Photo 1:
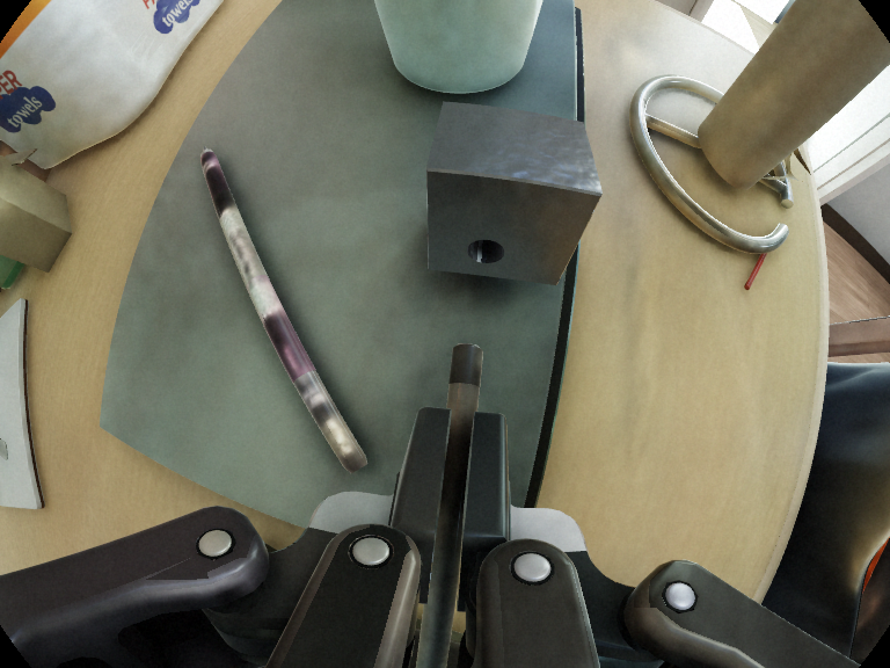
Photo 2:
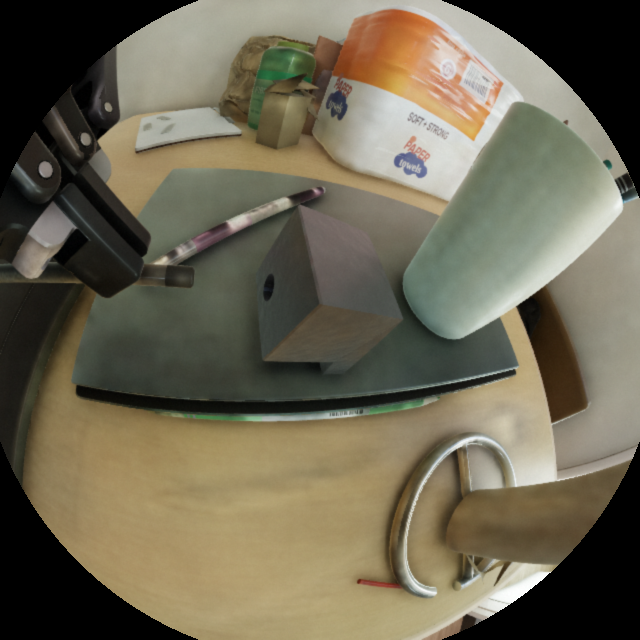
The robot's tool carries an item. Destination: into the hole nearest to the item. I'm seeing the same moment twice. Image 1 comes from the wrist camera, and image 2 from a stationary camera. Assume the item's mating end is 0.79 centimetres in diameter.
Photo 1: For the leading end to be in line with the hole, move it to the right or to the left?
right

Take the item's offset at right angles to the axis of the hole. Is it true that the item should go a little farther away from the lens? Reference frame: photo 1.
No

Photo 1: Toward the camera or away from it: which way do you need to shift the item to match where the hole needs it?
Toward

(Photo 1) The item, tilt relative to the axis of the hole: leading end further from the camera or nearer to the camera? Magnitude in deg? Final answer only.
7 degrees nearer

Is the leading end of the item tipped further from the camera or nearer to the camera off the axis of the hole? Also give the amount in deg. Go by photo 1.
7 degrees nearer
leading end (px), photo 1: (468, 346)
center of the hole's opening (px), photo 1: (485, 251)
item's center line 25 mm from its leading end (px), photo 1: (458, 445)
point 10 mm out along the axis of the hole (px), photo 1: (483, 281)
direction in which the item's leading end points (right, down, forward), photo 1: [0.11, -0.94, 0.32]
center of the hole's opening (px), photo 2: (268, 287)
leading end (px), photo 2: (194, 277)
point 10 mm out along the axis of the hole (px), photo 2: (243, 282)
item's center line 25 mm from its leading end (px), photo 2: (130, 273)
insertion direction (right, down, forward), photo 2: [0.82, 0.11, 0.56]
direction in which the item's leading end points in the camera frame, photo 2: [0.88, 0.04, 0.47]
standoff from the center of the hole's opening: 28 mm
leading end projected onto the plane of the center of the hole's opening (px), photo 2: (263, 288)
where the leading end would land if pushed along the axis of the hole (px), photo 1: (475, 260)

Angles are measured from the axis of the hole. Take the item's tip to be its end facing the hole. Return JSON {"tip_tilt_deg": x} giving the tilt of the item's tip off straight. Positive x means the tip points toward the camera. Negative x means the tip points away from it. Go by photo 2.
{"tip_tilt_deg": 5}

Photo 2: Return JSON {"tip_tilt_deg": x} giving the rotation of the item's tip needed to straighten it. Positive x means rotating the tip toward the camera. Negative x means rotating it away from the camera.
{"tip_tilt_deg": -5}
